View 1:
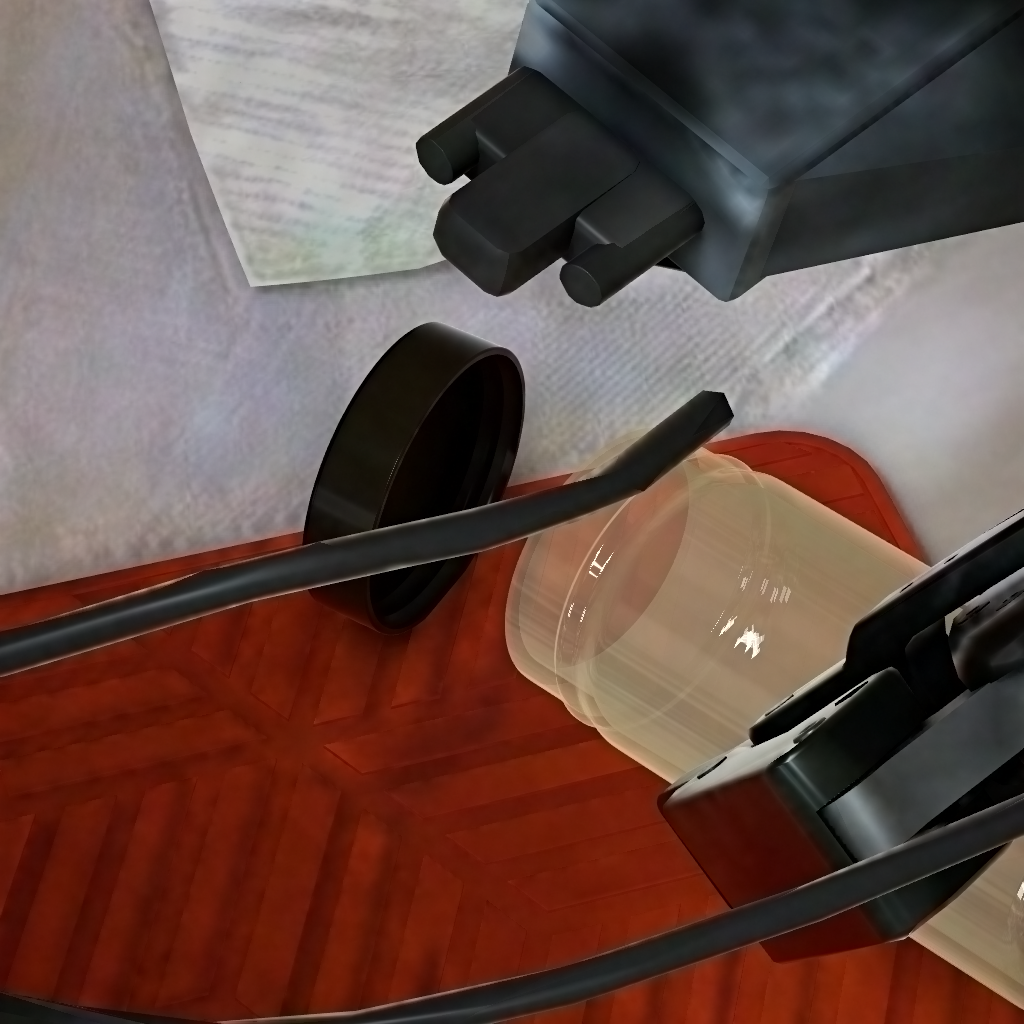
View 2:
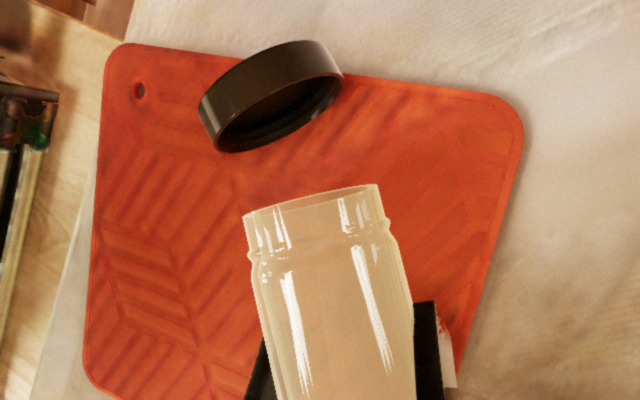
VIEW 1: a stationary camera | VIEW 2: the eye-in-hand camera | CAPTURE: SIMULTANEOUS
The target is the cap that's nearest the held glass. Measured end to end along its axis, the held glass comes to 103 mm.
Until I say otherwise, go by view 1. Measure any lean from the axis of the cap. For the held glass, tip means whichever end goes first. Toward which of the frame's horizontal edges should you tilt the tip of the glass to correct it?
Toward the bottom edge
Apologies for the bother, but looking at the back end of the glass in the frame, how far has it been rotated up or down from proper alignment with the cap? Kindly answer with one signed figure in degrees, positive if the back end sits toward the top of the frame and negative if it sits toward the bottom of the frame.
-7°
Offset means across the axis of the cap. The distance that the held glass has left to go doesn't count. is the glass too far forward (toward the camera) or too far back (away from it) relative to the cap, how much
too far forward, 5.6 mm
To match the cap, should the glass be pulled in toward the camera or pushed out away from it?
Pushed out
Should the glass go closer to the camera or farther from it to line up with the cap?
Farther
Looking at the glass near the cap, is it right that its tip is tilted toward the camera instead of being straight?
No
